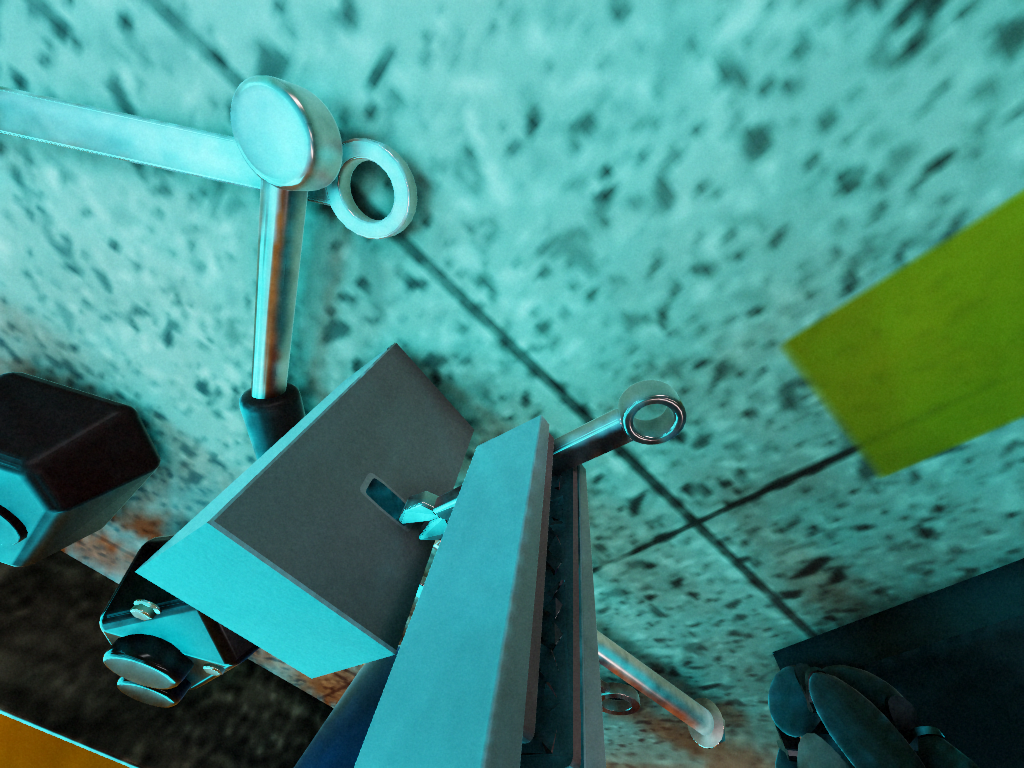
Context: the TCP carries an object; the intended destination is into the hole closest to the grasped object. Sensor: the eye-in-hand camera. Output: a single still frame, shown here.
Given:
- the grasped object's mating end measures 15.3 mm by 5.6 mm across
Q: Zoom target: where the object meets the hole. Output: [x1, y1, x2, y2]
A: [320, 440, 480, 600]
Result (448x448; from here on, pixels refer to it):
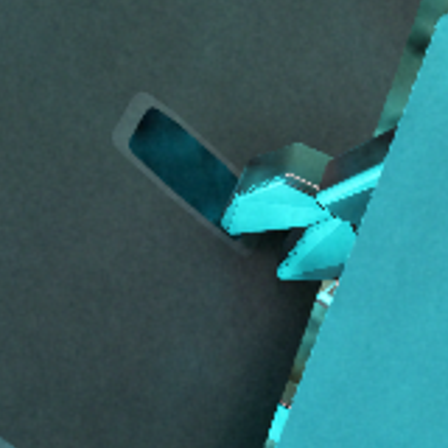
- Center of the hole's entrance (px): (195, 173)
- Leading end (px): (257, 236)
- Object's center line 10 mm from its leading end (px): (327, 204)
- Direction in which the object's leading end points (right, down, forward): [-0.80, 0.47, 0.37]
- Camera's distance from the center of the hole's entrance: 11.5 cm
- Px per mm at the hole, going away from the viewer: 7.7
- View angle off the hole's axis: 44 deg
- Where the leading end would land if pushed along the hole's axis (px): (249, 240)
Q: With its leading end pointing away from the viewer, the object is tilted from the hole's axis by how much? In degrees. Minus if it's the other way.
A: 0
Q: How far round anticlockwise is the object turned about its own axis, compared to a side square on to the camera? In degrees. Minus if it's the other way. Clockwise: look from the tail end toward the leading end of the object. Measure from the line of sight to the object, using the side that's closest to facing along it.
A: 36
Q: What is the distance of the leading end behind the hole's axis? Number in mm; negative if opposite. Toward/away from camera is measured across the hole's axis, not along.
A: 3
